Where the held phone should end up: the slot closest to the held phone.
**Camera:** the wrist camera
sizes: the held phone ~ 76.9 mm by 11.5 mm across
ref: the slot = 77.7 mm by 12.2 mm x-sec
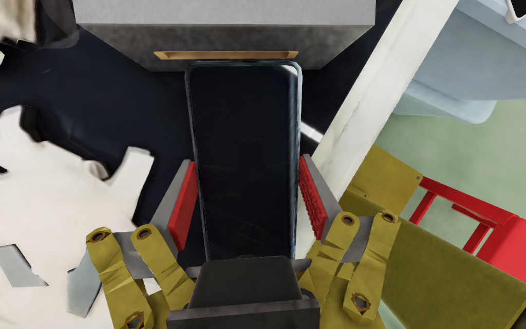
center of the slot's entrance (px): (228, 55)
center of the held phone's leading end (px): (243, 61)
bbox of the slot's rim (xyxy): [162, 51, 290, 58]
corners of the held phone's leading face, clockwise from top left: (188, 60), (296, 59), (293, 62), (192, 64)
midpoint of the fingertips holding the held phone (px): (247, 163)
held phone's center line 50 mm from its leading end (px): (246, 137)
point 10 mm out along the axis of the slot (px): (229, 71)
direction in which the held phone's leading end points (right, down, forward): [-0.03, -0.97, -0.24]
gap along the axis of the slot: 3.5 mm
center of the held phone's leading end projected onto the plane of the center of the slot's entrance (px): (243, 56)
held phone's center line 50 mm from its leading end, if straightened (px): (247, 138)

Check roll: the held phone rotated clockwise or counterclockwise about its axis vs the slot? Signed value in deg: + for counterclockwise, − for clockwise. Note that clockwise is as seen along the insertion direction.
+2

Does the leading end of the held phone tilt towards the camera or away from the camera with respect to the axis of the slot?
towards

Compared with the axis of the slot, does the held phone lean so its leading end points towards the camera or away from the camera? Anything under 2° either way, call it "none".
towards
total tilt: 5°
